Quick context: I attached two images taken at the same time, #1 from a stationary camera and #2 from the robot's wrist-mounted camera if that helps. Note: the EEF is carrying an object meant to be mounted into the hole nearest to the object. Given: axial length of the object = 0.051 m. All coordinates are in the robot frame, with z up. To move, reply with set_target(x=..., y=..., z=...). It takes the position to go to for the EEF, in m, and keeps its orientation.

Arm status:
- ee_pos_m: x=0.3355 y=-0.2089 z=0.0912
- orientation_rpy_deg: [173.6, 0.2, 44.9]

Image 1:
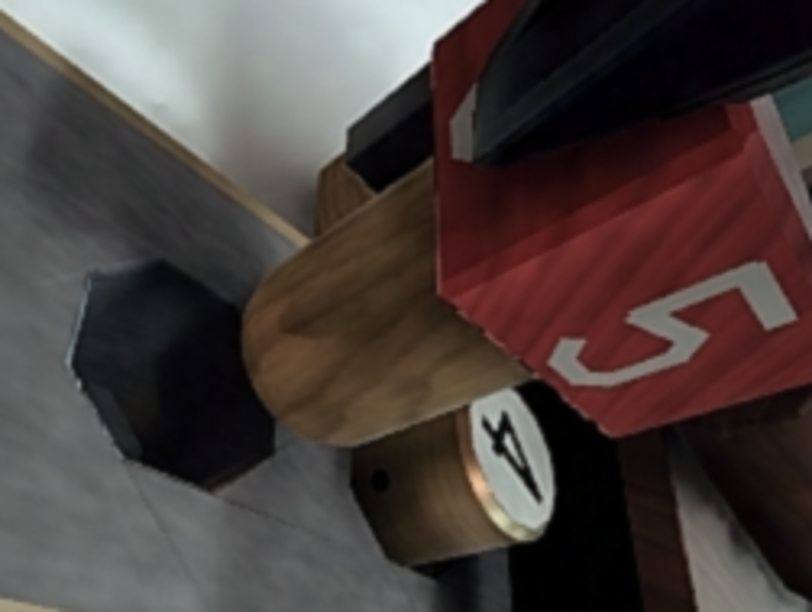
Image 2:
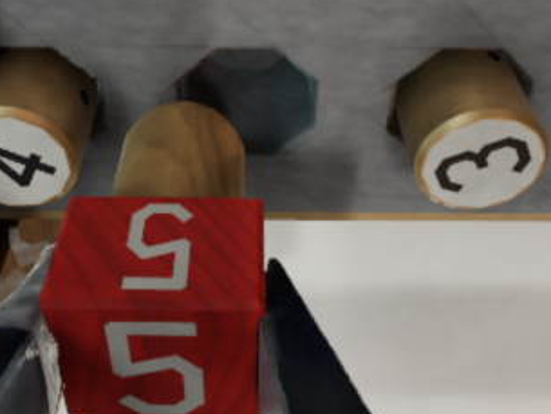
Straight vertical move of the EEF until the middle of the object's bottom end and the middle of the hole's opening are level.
set_target(x=0.3355, y=-0.2089, z=0.0838)
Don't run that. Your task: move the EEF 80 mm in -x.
set_target(x=0.2555, y=-0.2089, z=0.0912)
